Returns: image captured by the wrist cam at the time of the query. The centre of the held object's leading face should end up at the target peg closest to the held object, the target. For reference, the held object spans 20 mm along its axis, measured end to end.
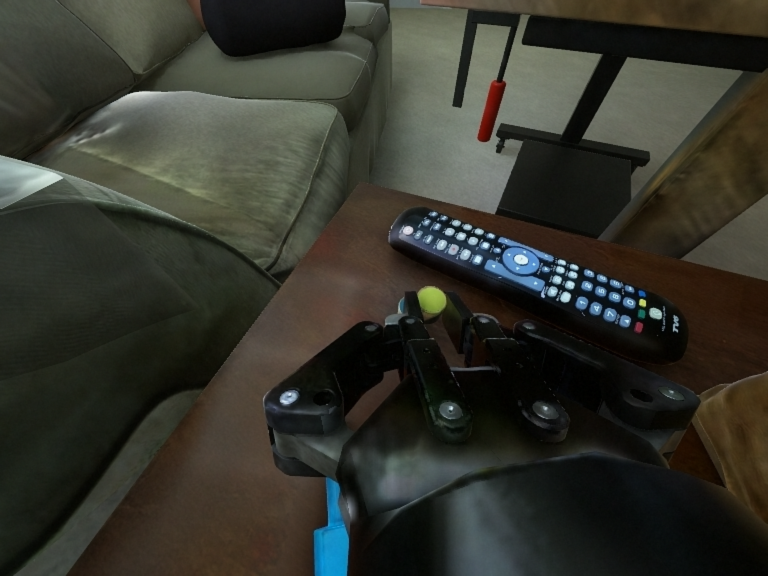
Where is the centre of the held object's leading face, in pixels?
(426, 311)
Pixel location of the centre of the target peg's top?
(411, 305)
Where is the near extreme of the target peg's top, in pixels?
(409, 316)
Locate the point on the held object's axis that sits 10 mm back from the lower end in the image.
(429, 305)
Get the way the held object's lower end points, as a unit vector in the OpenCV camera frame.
[-0.02, 0.45, 0.89]
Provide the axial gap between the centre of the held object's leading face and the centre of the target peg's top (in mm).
2.5
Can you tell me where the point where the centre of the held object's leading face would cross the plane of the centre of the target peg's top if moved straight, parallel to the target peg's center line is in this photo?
(426, 313)
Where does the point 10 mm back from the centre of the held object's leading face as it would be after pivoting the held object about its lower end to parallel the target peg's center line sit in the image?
(428, 303)
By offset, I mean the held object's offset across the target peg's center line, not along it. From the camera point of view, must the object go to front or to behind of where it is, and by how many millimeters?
To behind, 3.6 mm
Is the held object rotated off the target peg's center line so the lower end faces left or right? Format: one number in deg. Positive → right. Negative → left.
-3
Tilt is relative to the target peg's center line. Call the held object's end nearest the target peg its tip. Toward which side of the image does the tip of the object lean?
Left
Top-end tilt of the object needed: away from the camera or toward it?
The top end needs tilting 8° away from the camera.
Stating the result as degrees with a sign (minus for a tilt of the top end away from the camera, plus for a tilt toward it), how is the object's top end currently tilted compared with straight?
+8°
